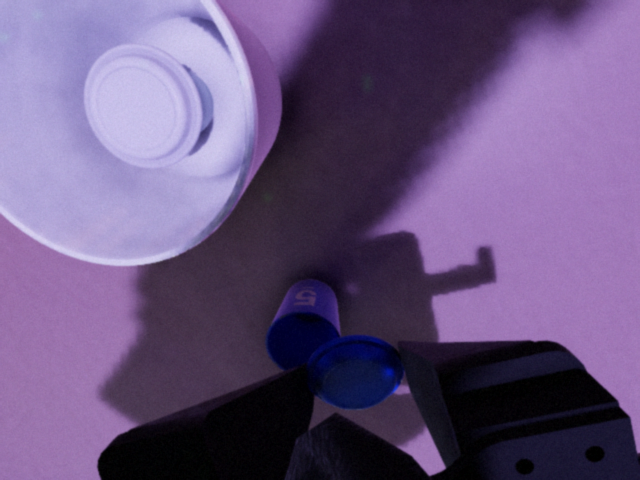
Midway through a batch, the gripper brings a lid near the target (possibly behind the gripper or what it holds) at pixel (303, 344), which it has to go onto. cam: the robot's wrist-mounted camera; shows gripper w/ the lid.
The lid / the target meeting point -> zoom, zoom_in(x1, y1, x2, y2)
zoom_in(230, 180, 500, 450)
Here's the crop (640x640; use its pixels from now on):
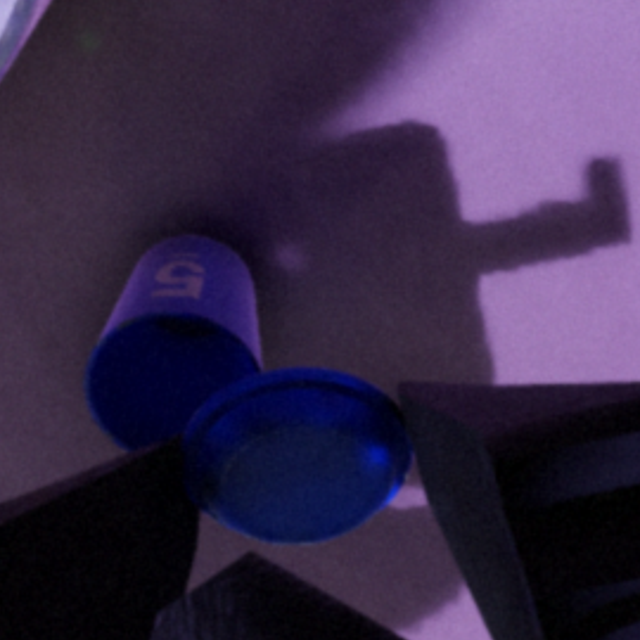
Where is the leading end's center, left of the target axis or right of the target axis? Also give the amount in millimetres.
right, 20.9 mm
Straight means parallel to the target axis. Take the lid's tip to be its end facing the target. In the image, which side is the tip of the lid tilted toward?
Left
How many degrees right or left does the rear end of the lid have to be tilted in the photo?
6° left.
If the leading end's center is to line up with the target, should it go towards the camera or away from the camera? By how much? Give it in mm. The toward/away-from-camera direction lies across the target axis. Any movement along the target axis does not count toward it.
towards, 5.1 mm
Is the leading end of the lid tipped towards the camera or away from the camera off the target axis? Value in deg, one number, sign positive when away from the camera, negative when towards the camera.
-8
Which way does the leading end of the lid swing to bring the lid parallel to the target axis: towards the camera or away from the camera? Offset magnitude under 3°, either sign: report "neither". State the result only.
away
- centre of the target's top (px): x=173, y=390
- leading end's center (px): x=295, y=450
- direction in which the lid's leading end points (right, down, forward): [-0.03, -0.49, 0.87]
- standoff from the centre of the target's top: 6.1 mm
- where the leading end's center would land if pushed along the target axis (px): x=294, y=427
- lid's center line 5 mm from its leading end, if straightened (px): x=295, y=471
